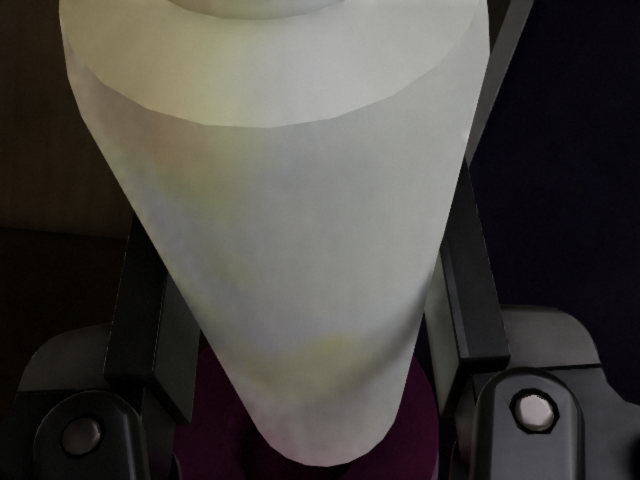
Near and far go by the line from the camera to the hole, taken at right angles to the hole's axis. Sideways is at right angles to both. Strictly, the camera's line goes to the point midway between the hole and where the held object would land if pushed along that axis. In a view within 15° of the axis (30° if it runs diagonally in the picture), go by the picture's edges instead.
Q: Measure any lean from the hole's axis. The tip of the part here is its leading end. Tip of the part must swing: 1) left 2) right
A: 2
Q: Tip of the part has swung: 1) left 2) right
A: 1
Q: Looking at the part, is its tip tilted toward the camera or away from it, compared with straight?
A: away
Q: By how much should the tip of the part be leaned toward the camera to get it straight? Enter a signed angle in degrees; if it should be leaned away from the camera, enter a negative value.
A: 10.3°
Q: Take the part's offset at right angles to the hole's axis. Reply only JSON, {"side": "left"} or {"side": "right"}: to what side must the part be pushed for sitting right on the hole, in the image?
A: {"side": "left"}
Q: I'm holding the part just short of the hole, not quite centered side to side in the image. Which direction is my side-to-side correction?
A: Leftward.
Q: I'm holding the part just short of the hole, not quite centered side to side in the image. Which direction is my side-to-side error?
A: Rightward.
